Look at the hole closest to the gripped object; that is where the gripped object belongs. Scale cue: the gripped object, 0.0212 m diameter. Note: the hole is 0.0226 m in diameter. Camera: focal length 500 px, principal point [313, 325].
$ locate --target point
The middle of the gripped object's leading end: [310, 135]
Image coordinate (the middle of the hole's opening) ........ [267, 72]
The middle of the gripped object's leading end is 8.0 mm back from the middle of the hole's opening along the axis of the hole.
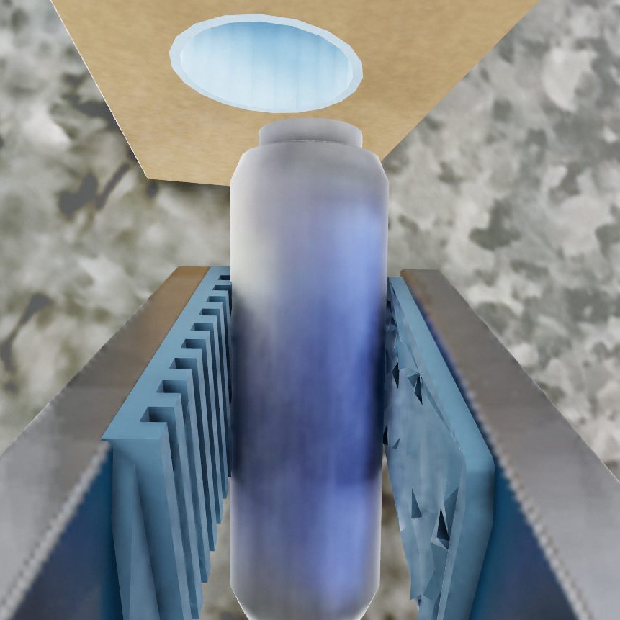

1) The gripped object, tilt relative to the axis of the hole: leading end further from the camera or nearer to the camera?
nearer
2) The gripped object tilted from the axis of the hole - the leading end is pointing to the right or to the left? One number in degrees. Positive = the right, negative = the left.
-2
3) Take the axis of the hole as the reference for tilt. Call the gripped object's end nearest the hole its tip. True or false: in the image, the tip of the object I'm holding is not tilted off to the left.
False
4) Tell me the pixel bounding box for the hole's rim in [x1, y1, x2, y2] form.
[179, 22, 352, 109]
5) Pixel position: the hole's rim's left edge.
[181, 66]
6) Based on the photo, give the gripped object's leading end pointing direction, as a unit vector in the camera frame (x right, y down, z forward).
[0.01, -1.00, -0.07]
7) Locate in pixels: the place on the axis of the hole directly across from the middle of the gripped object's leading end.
[265, 132]
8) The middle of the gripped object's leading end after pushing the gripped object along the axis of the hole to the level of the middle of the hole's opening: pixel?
[313, 76]
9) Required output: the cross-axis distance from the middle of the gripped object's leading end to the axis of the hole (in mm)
6.1
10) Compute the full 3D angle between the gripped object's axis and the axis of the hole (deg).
4
